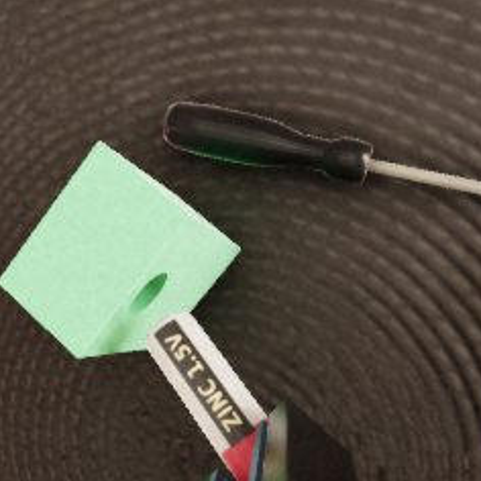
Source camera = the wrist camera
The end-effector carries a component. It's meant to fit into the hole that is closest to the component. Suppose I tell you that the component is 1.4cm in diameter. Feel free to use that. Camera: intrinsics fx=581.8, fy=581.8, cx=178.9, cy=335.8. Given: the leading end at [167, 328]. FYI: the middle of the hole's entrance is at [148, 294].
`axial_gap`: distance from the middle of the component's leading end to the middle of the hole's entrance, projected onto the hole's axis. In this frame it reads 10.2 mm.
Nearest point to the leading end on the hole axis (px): [176, 319]
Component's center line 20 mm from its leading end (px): [210, 388]
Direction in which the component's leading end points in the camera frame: [-0.52, -0.73, 0.44]
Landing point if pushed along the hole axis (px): [138, 302]
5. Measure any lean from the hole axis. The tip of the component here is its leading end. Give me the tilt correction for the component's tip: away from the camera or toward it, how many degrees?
Toward the camera, 14.9°
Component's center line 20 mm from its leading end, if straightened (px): [225, 380]
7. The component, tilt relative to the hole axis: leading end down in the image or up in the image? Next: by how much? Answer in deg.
11.3 degrees up
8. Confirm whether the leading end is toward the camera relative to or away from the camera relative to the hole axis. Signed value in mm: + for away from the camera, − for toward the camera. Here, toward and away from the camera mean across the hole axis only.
-1.4
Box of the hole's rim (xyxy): [128, 272, 167, 316]
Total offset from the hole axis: 3.5 mm
